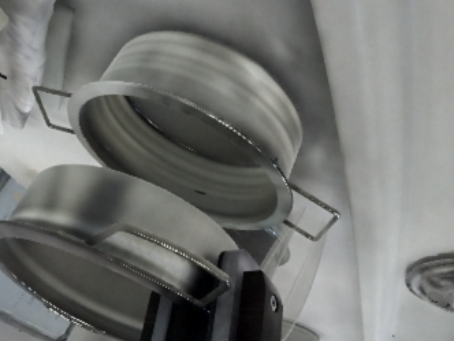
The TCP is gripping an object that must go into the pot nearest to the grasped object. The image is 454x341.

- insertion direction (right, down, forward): [0.41, -0.76, 0.51]
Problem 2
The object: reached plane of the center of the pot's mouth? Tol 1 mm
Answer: no
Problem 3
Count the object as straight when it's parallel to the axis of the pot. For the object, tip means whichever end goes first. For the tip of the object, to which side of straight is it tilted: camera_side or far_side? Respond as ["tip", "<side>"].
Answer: ["tip", "far_side"]
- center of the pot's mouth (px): (172, 169)
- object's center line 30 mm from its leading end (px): (102, 307)
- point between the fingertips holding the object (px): (220, 270)
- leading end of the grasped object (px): (135, 235)
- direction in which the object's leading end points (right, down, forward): [0.32, -0.69, 0.65]
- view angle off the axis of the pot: 67°
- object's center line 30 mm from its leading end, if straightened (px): (97, 307)
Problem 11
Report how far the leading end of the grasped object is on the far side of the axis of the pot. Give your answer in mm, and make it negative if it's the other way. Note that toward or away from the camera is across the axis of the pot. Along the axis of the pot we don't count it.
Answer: -0.8
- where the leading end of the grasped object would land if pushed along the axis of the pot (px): (171, 167)
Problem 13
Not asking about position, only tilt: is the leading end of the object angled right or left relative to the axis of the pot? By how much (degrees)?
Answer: left, 3°
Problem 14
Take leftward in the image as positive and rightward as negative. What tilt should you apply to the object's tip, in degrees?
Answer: -3°
